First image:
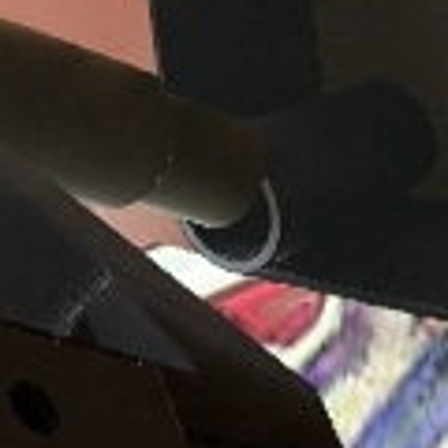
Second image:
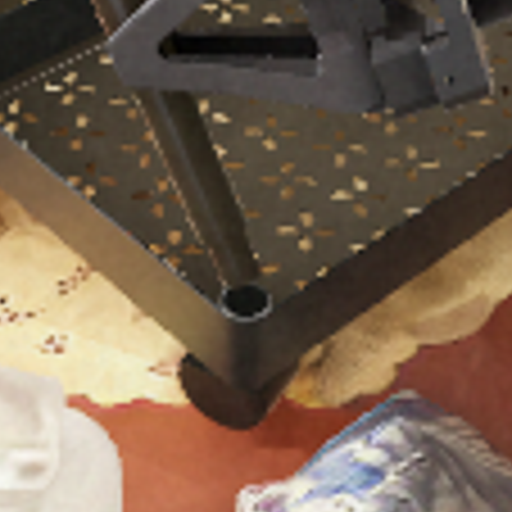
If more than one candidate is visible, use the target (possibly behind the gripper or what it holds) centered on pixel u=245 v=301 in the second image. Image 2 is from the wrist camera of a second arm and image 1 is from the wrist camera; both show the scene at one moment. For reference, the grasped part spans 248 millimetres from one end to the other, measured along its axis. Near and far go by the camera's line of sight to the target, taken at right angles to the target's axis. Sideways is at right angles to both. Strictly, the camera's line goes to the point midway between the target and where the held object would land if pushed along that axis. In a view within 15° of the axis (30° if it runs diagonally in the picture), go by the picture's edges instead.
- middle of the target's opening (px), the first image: (224, 205)
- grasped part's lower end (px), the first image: (225, 173)
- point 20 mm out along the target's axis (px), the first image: (113, 252)
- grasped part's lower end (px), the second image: (243, 277)
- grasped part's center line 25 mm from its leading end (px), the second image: (214, 211)
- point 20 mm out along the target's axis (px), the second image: (246, 257)
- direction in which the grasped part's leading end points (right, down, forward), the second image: [0.35, 0.82, 0.45]
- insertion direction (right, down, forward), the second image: [-0.02, 0.67, 0.74]
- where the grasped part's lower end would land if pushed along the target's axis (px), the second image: (243, 285)
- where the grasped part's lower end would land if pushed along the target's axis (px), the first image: (244, 165)

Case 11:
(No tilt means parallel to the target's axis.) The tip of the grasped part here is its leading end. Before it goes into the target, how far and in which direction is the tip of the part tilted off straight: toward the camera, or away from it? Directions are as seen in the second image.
19° toward the camera

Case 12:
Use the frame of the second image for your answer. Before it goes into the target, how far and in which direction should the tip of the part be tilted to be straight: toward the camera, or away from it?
19° away from the camera

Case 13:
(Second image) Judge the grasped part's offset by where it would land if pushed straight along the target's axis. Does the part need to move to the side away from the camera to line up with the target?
No

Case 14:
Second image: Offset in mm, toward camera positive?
-7.0 mm

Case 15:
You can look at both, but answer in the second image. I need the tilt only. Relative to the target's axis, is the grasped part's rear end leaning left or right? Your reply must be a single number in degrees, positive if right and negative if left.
-22
